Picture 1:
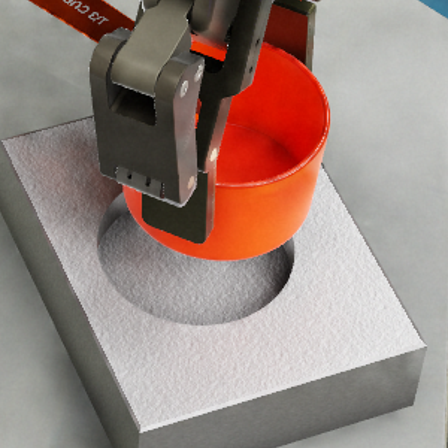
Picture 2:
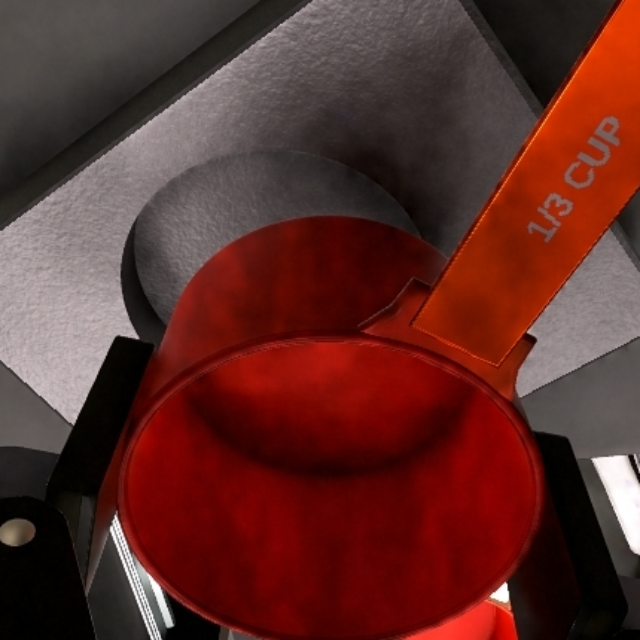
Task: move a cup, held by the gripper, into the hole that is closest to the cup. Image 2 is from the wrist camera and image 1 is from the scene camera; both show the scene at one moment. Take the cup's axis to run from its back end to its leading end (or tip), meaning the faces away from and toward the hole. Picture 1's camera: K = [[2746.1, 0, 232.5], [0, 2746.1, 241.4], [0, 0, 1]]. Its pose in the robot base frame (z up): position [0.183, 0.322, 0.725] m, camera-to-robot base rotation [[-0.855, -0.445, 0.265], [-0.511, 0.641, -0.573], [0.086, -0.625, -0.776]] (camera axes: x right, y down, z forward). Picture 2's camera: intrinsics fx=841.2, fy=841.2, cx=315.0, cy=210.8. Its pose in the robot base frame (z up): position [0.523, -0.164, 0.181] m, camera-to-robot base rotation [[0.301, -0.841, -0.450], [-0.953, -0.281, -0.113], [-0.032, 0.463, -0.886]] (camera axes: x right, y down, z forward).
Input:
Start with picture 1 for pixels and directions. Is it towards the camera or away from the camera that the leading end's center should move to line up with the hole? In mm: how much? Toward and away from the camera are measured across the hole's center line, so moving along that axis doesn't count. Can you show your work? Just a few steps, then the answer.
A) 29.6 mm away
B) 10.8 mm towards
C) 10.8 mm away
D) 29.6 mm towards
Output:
Picture 1: leading end at (217, 191), hole at (196, 246)
Picture 2: leading end at (329, 350), hole at (275, 291)
Let g be the gap along the axis, d the offset away from picture 1's camera, and s the offset to the right in picture 1
s ≈ 4.6 mm
In picture 1 it looks 18.1 mm out along the axis: 0.63 g + 0.78 d = 18.1
In picture 2 it looks 11.6 mm across the axis (right is positive): 0.96 d + 0.27 s = 11.6
Solving: g = 15.4 mm, d = 10.8 mm
Final answer: B
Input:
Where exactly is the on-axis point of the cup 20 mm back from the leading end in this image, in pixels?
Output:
(222, 150)
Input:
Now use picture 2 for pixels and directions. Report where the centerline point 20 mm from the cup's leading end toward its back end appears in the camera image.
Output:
(329, 421)
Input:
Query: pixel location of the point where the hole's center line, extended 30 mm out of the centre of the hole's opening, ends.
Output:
(263, 385)
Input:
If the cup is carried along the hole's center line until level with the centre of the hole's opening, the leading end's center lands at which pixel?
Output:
(330, 304)
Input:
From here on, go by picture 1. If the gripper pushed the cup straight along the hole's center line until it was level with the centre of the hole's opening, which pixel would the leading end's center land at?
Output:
(213, 222)
